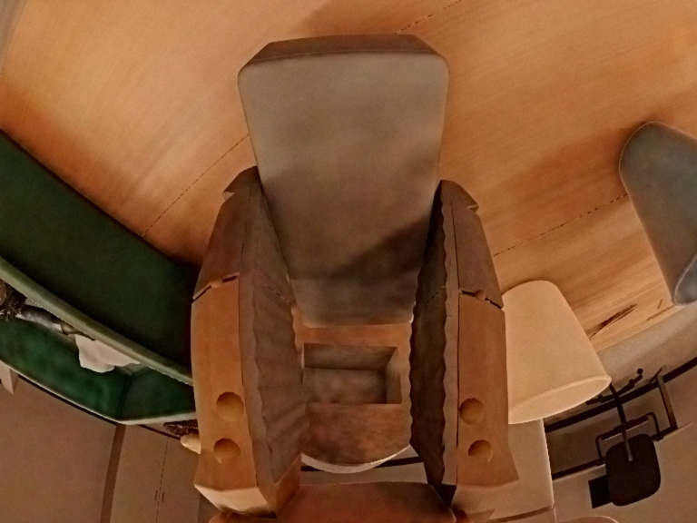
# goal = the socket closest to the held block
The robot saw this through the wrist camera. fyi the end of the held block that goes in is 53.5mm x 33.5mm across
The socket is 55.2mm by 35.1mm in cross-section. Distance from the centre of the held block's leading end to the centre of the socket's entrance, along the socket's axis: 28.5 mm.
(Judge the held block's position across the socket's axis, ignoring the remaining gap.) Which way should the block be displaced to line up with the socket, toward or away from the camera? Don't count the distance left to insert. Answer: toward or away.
toward
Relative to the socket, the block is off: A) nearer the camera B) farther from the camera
B
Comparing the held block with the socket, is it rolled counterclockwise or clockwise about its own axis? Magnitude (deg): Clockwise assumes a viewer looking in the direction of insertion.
counterclockwise, 1.0 degrees
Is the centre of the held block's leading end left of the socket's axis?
yes
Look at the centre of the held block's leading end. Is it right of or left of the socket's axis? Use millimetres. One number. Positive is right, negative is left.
-6.7
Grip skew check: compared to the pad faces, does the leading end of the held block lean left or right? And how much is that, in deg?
right, 1.9 degrees
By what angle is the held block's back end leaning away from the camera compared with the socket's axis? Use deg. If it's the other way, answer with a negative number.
-2.6
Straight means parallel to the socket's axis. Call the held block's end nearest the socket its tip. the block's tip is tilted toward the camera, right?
no
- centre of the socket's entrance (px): [351, 373]
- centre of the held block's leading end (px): [356, 299]
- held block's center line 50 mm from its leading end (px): [353, 229]
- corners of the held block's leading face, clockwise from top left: [309, 276], [401, 272], [409, 324], [306, 329]
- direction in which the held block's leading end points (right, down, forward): [0.05, 0.66, 0.75]
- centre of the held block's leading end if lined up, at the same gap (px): [357, 351]
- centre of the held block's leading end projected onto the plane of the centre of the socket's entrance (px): [350, 326]
